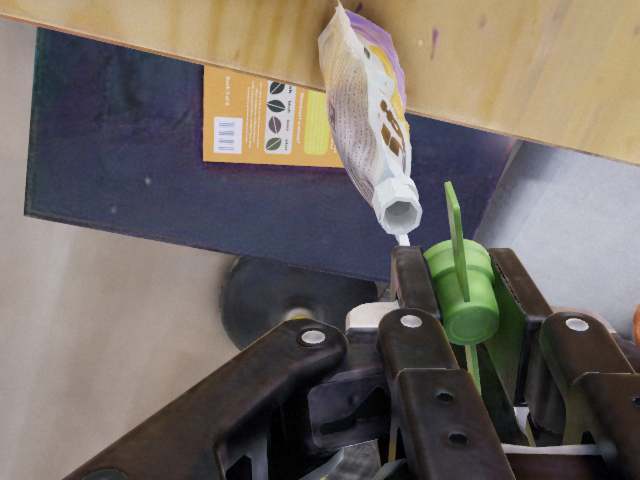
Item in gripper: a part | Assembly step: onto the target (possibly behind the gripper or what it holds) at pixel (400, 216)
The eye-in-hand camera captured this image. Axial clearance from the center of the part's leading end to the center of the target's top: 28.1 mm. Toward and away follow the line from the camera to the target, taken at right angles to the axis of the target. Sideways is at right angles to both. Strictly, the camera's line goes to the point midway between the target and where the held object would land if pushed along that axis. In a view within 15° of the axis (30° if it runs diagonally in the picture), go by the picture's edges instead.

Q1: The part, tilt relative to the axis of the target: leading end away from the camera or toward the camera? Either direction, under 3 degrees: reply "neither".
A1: toward
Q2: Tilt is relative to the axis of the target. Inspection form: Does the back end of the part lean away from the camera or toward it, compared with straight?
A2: The back end leans 8° away from the camera.
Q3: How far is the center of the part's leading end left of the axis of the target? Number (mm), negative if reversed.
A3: -7
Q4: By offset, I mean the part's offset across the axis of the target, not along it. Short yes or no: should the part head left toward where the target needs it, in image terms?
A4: Yes
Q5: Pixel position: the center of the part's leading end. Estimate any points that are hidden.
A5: (452, 266)
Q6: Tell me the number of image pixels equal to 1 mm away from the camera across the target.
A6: 3.1
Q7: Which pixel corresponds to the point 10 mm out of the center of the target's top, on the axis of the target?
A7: (407, 233)
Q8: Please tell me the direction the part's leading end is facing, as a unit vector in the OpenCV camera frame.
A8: [-0.07, -0.63, 0.77]
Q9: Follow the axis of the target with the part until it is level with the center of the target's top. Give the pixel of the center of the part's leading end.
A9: (427, 213)
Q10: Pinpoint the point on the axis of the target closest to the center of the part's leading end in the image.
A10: (421, 270)
